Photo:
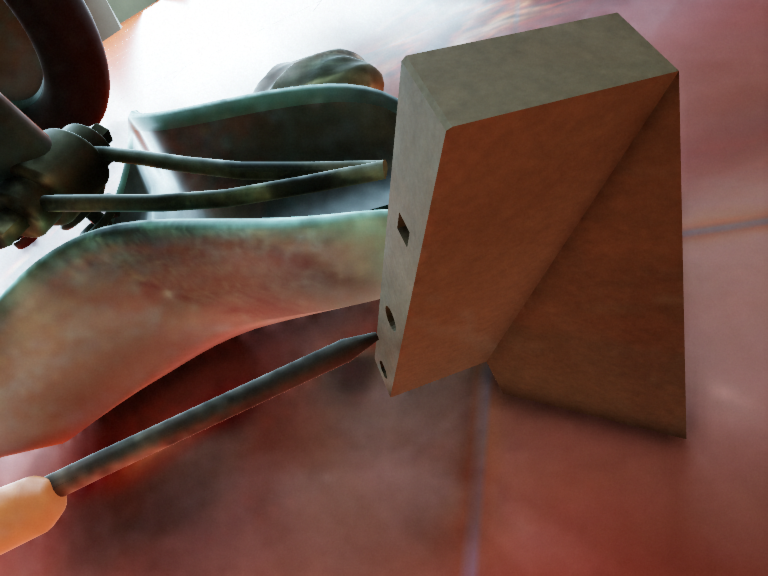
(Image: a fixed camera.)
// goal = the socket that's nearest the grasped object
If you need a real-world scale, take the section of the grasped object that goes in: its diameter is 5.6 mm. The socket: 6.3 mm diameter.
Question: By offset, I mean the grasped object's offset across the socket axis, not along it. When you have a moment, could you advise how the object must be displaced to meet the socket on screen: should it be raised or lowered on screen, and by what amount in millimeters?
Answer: Raised, 2.8 mm
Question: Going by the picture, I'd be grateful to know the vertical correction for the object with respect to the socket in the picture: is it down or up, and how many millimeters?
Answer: Up, 2.8 mm
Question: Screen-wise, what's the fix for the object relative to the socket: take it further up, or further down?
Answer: Take it further up on the screen.
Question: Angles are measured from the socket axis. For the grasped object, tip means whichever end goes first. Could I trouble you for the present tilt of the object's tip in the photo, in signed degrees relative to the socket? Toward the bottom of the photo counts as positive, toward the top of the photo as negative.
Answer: -5°
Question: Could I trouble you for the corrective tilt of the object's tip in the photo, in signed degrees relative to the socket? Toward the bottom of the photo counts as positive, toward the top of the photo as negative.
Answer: +5°
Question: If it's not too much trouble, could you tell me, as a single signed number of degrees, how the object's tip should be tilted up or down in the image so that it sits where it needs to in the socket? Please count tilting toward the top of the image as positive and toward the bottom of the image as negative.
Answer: -5°
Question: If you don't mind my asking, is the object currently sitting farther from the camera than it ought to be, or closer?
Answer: farther
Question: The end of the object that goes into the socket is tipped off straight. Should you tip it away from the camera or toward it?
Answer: away
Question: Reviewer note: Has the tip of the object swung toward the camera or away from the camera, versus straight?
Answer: The tip has swung 5° toward the camera.
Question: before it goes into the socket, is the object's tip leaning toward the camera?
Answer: yes
